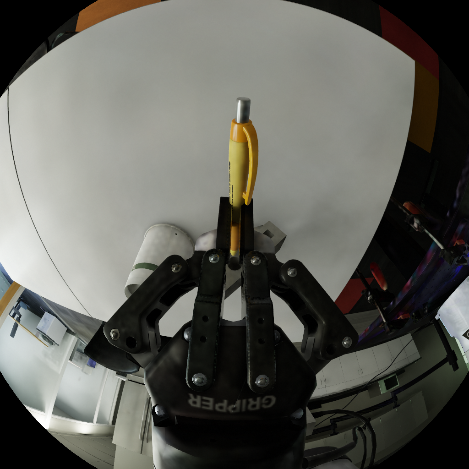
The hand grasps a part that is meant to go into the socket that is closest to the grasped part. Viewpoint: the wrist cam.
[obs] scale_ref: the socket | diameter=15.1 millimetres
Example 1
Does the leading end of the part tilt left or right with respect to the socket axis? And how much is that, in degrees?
left, 1°
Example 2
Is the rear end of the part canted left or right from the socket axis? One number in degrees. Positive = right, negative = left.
+1
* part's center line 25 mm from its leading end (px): (234, 241)
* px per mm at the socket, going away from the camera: 0.9
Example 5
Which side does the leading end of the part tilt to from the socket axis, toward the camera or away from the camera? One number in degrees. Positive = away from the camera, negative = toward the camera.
0
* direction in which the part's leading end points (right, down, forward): [-0.03, 0.52, 0.85]
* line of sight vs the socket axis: 22°
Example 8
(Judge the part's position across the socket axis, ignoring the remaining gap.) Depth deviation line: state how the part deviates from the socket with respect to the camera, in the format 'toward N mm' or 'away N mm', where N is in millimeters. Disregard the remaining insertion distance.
away 4.5 mm
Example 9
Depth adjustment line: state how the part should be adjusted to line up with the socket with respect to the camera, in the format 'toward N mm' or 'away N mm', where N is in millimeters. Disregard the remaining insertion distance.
toward 4.5 mm
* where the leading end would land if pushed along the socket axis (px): (233, 259)
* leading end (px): (233, 253)
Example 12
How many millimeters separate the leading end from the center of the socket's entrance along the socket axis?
Can't tell exactly from this far: probably 3 to 23 mm. A closer look would settle it.
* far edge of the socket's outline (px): (235, 256)
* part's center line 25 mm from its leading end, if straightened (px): (233, 241)
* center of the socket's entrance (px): (234, 263)
